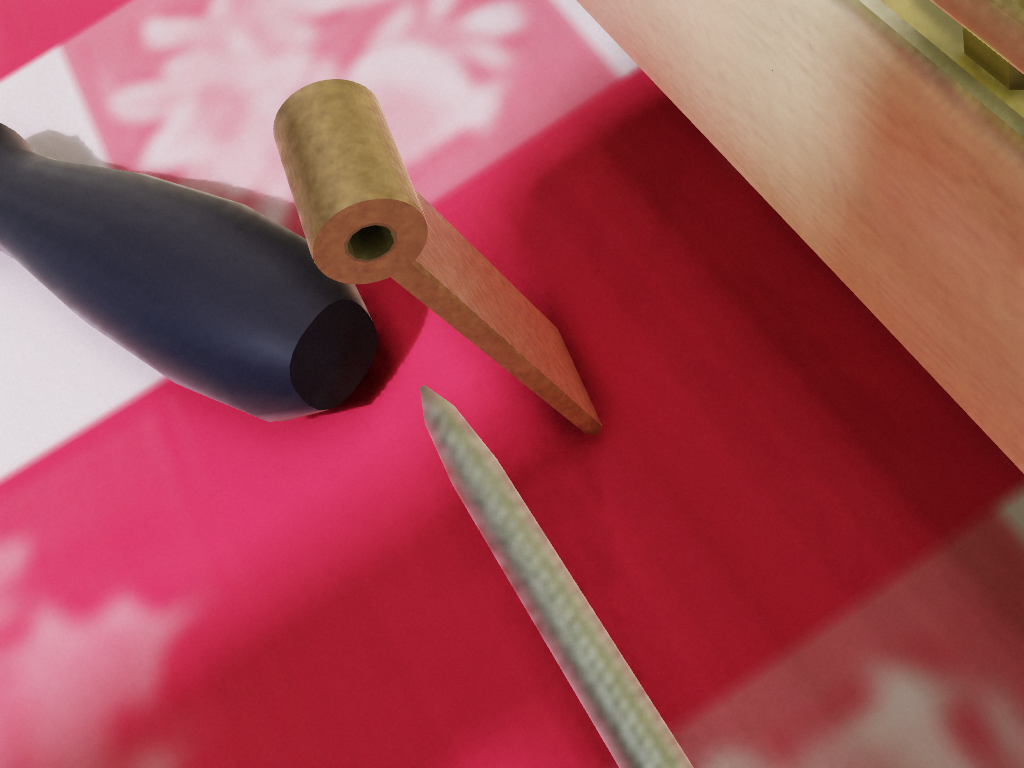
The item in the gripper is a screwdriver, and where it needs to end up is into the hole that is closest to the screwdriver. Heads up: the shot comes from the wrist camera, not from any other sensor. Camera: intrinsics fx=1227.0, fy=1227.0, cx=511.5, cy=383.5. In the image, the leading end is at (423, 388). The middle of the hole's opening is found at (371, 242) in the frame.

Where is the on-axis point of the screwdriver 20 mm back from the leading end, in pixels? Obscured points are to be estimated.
(513, 535)

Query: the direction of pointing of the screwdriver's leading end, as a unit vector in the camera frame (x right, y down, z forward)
[-0.43, -0.63, 0.65]

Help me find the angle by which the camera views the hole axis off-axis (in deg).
47 degrees

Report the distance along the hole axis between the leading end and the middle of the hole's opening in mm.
21.5 mm

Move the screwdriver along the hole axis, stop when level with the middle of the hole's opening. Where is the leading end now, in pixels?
(367, 232)

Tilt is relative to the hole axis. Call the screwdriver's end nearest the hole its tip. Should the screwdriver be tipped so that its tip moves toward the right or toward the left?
Its tip should move toward the right.

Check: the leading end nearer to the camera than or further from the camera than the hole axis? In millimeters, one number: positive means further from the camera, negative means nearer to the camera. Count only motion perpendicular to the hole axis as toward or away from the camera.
-1.7

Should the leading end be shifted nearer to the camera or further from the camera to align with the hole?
further

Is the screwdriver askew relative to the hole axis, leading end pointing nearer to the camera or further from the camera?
further
